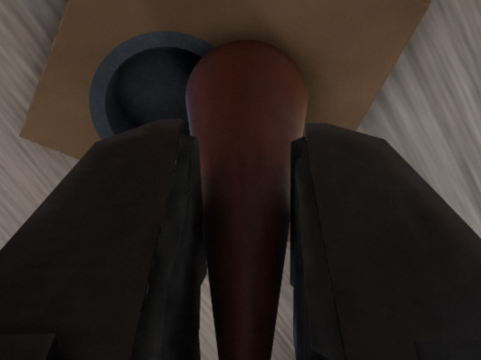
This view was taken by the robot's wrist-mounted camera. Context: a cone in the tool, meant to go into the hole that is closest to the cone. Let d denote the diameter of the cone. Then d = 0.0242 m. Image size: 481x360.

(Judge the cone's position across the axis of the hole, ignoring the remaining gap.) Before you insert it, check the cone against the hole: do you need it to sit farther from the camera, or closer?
Farther
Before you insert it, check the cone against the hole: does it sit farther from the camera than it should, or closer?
Closer
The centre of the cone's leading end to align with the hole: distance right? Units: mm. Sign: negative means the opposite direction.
-15.1
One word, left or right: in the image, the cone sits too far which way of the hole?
right
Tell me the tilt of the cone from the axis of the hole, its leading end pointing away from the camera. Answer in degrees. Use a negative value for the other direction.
1.1
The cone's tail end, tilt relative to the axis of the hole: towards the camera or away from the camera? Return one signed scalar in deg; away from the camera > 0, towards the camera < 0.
-1.1
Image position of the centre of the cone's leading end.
(246, 97)
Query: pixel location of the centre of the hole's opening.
(168, 107)
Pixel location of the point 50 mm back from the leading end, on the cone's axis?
(248, 241)
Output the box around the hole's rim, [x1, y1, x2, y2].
[104, 47, 231, 163]
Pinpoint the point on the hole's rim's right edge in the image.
(231, 116)
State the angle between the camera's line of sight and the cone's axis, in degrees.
20.6°
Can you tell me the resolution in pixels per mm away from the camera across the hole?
4.6
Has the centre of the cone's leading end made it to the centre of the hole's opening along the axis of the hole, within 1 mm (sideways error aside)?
yes
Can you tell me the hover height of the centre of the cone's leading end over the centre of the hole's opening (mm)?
0.4 mm
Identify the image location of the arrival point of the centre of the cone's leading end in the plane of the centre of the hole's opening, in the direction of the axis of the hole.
(246, 96)
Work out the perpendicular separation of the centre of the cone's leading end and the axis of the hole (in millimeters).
15.9 mm
